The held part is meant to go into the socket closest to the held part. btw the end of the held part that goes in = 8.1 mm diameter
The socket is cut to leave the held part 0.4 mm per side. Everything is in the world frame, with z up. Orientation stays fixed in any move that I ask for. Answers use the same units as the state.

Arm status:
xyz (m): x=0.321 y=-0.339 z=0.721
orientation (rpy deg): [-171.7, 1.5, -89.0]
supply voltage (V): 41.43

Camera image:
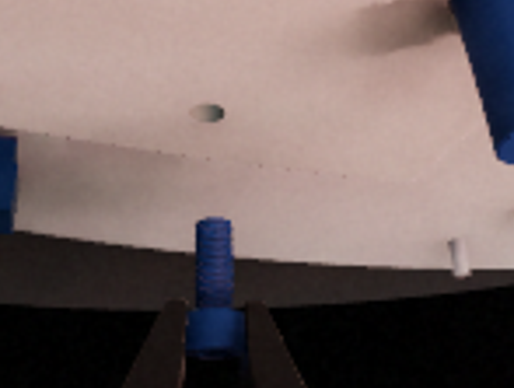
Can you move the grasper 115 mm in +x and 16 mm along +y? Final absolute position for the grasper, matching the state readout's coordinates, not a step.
x=0.436 y=-0.323 z=0.721
